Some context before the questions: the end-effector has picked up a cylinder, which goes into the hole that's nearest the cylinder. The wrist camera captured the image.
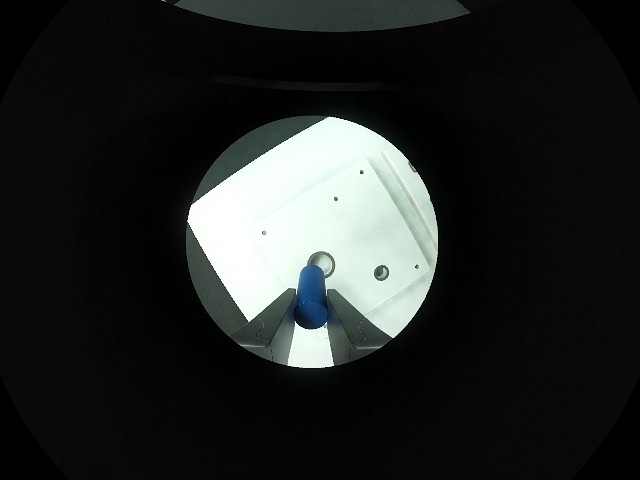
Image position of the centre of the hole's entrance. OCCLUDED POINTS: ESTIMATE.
[321, 265]

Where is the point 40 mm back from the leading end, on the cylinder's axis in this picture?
[311, 306]

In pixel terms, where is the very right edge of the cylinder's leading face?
[324, 276]

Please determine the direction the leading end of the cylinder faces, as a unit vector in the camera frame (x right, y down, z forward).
[-0.02, -0.23, 0.97]

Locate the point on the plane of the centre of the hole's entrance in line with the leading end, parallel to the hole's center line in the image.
[312, 268]

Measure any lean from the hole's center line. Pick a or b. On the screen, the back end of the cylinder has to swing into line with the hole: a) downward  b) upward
b

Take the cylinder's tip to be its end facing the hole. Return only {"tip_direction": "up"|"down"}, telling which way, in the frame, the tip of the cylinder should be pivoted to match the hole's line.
{"tip_direction": "down"}

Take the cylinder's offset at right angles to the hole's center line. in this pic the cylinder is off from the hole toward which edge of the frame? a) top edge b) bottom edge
b

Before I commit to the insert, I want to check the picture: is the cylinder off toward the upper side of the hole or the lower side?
It's off toward the lower side in the picture.
